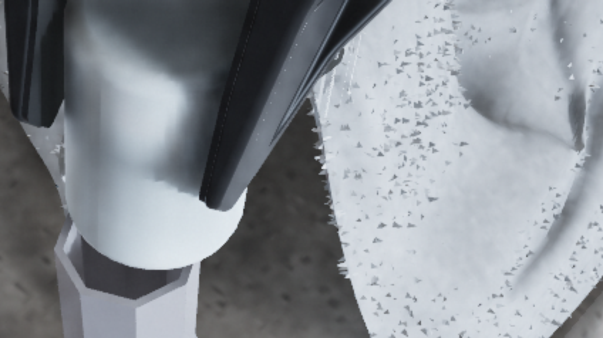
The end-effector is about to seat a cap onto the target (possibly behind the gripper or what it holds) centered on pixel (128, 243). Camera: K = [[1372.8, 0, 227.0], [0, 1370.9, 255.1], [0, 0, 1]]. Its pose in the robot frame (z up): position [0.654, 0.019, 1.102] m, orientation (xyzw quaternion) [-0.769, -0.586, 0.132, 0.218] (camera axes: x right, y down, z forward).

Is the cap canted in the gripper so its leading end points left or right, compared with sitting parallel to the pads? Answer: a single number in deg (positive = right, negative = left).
0
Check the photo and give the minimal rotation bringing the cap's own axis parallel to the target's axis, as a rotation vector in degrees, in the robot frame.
[3, 3, 0]
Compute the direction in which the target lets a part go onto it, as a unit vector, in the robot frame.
[0.00, 0.00, -1.00]
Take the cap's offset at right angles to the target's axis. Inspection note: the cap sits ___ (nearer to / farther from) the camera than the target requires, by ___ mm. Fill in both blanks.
Farther from, 6.7 mm
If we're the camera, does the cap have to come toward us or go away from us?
toward us
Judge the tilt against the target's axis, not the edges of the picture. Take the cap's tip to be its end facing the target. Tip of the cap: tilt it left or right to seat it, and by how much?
Right by 2°
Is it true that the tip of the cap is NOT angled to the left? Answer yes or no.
no
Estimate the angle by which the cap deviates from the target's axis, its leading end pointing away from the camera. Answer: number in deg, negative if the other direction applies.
-4
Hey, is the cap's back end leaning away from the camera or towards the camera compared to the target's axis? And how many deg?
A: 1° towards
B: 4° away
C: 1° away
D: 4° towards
B
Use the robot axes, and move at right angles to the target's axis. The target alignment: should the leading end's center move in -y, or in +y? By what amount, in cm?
-y, 0.60 cm
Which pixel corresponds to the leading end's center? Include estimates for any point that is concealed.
[154, 201]
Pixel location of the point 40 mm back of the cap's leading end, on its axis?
[168, 39]
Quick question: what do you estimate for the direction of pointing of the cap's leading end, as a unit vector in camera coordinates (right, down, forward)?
[-0.09, 0.55, 0.83]
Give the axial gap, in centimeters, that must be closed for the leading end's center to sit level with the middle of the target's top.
0.25 cm
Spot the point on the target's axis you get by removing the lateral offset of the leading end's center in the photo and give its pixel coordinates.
[128, 235]
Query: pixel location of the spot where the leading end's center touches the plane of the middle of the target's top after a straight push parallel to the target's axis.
[154, 209]
